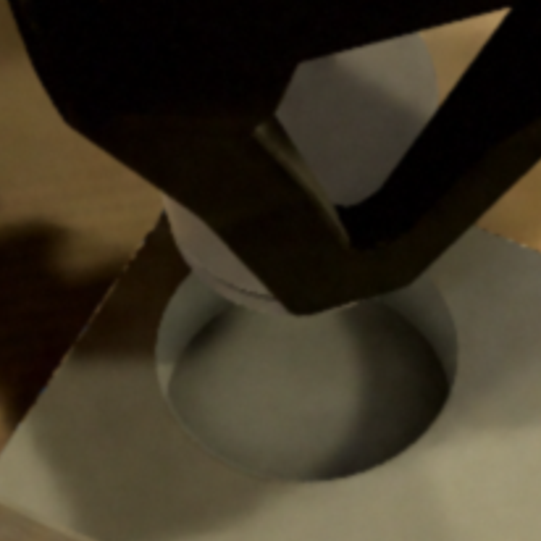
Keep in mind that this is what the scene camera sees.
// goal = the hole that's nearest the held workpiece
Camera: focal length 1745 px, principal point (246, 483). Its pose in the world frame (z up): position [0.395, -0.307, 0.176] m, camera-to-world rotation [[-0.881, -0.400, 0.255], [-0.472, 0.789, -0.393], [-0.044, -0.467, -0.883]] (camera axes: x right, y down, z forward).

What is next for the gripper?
Tilt the held workpiece's top 3 deg to the right and 4 deg away from the viewer, pivoting on its bottom. Shift the held workpiece 13.5 mm toward the viewer. Then guide it straight in.
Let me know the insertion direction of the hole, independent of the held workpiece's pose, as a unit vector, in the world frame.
[0.00, 0.00, -1.00]
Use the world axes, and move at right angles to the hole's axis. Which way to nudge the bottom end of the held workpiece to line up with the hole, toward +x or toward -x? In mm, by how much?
6.6 mm -x
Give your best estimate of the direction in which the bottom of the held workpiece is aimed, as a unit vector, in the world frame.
[-0.01, -0.09, -1.00]
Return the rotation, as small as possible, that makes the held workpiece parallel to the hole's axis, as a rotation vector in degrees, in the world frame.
[5, 0, 0]
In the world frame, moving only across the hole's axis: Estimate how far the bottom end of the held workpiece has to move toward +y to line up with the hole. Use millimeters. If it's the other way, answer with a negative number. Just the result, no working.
+11.8
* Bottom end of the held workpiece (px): (301, 200)
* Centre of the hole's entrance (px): (306, 348)
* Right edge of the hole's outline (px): (458, 344)
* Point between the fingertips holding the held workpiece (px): (297, 174)
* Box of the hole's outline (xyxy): [155, 225, 458, 482]
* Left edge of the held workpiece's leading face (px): (169, 207)
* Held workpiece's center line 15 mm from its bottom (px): (292, 123)
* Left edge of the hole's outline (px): (155, 352)
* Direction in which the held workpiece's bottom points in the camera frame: [0.09, 0.40, 0.91]
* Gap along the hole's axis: 10.6 mm
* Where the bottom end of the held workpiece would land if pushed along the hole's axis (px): (302, 253)
